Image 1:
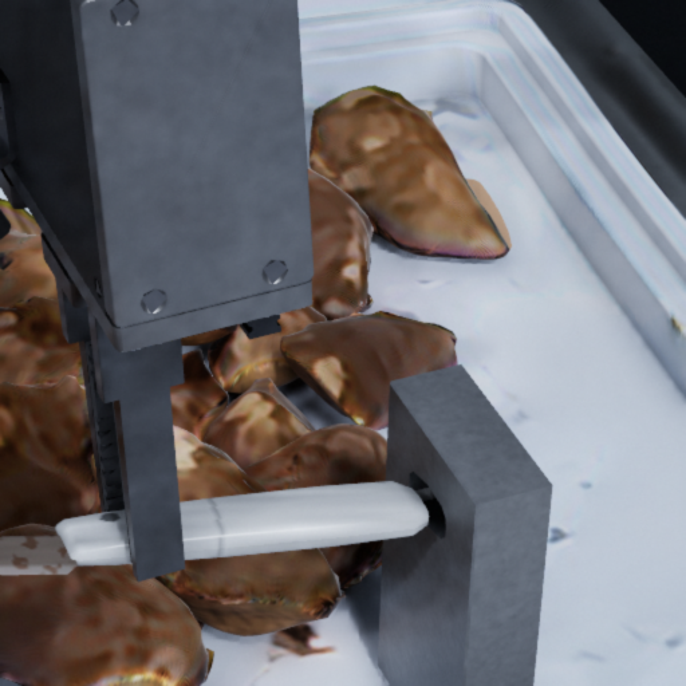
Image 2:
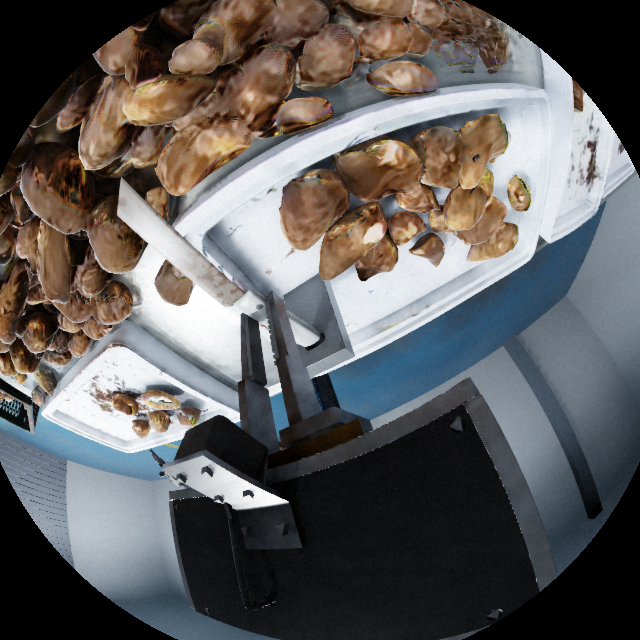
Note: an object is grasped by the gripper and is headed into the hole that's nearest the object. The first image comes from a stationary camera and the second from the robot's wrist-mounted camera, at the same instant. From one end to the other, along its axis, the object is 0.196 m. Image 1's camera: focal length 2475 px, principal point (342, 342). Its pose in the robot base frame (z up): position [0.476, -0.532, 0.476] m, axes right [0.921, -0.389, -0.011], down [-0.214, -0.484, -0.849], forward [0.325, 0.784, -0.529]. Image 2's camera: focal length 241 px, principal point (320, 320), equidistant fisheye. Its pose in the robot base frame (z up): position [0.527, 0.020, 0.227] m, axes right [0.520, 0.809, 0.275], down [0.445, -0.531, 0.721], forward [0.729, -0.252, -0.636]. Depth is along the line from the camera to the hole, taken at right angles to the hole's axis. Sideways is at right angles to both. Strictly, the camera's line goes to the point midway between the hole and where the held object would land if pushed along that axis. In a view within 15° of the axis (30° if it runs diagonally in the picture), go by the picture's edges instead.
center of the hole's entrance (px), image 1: (427, 505)
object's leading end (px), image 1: (421, 506)
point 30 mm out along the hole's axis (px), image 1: (321, 532)
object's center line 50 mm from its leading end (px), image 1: (242, 524)
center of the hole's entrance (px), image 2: (314, 341)
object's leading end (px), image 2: (313, 341)
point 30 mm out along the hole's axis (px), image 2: (296, 328)
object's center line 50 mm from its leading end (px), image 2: (284, 322)
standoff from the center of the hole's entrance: 2 mm
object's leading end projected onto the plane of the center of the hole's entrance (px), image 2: (314, 341)
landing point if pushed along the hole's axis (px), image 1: (427, 504)
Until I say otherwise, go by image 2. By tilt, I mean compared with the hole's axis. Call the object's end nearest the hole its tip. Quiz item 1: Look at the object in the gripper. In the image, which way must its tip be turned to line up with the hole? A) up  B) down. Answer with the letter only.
B
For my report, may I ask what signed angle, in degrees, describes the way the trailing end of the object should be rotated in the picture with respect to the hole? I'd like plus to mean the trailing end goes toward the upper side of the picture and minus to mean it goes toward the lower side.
+2°
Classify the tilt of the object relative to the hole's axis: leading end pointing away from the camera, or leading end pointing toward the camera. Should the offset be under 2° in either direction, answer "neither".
away
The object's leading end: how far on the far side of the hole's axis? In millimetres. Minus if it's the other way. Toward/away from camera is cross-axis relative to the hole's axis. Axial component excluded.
0
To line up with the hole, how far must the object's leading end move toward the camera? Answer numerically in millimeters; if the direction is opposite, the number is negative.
0
